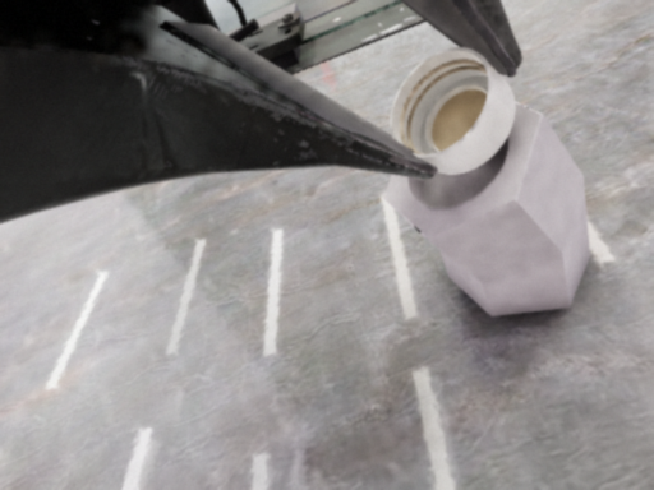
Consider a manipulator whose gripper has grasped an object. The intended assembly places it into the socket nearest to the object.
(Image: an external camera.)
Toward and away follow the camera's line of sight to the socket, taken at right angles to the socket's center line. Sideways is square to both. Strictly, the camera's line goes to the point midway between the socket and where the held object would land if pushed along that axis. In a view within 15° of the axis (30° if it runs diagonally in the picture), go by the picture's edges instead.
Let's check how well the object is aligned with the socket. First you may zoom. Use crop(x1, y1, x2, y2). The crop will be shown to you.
crop(350, 0, 600, 250)
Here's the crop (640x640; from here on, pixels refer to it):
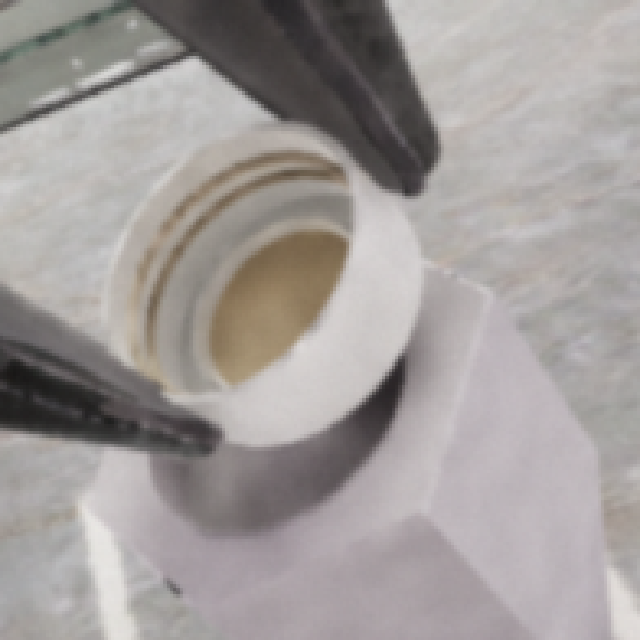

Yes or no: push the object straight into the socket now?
No. Tilt the object's rear end 7° right and 7° away from the camera, pivoting on its leading end. Shift the object 8 mm left and 3 mm toward the camera. Then slide it straight in.

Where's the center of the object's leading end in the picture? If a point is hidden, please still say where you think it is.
(293,319)

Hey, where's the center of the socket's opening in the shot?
(268,407)

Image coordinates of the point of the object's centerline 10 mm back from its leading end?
(243,279)

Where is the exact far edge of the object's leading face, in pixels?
(223,248)

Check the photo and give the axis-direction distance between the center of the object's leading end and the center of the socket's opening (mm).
4 mm

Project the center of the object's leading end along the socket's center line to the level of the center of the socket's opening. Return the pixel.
(312,342)
